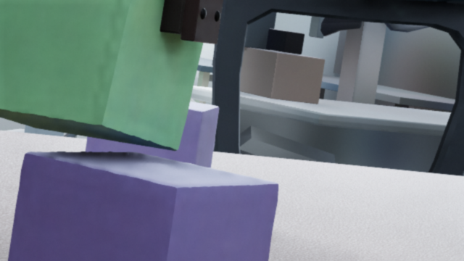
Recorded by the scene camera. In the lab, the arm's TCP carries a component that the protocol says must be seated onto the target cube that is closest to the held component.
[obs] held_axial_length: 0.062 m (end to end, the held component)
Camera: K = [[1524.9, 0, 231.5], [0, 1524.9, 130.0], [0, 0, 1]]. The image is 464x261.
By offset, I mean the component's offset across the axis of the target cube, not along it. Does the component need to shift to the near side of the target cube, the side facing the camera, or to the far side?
near
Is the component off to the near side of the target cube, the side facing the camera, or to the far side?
far
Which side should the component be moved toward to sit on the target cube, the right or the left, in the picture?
right
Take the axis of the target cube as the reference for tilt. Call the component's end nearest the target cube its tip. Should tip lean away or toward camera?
away
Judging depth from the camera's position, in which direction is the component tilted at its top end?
Away from the camera's position
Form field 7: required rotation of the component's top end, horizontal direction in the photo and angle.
Left, 3°
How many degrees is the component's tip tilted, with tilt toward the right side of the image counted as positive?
-3°
